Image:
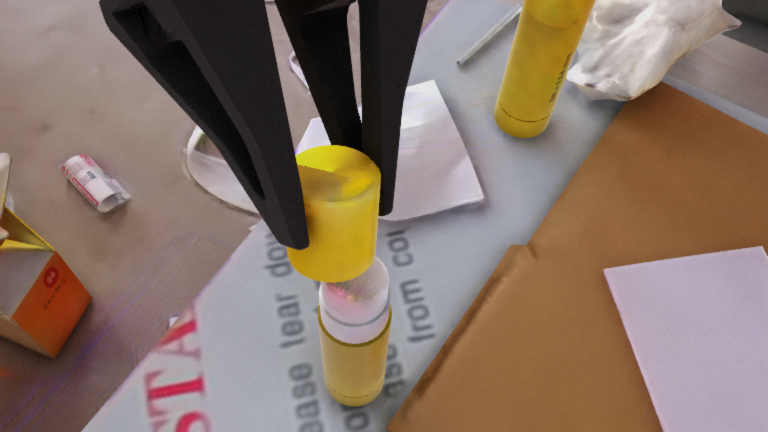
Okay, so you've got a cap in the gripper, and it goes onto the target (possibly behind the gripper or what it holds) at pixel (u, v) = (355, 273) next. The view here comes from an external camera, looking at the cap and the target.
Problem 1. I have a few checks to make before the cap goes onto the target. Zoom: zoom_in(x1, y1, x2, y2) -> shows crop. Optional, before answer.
zoom_in(200, 100, 420, 320)
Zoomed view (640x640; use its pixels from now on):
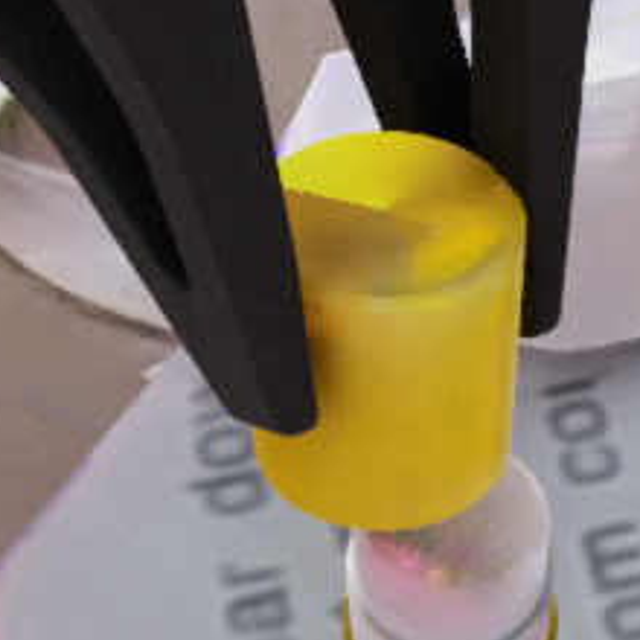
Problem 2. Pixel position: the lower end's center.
(382, 435)
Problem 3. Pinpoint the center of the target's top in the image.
(451, 503)
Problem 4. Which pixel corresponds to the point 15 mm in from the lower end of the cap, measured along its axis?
(383, 324)
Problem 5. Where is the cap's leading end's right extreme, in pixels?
(511, 435)
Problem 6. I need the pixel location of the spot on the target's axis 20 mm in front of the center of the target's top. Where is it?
(453, 407)
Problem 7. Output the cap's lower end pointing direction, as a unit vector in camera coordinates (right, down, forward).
[-0.06, 0.74, 0.68]
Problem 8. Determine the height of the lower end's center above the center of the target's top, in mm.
7.2
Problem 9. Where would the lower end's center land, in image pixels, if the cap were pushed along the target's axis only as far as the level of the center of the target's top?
(384, 468)
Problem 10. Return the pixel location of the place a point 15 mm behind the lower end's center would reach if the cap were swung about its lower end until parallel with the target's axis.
(379, 358)
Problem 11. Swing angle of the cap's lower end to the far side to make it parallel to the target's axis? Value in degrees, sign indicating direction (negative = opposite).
16
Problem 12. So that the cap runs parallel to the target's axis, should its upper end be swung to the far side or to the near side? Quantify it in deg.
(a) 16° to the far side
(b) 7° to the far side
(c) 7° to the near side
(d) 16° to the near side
d
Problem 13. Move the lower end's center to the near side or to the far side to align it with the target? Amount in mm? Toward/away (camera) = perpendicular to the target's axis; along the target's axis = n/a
4.2 mm to the near side
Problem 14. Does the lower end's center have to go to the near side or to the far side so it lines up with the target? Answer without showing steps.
near side
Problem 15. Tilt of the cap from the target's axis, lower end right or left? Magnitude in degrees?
2° left
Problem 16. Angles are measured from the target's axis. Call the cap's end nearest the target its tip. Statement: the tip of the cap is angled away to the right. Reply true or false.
false
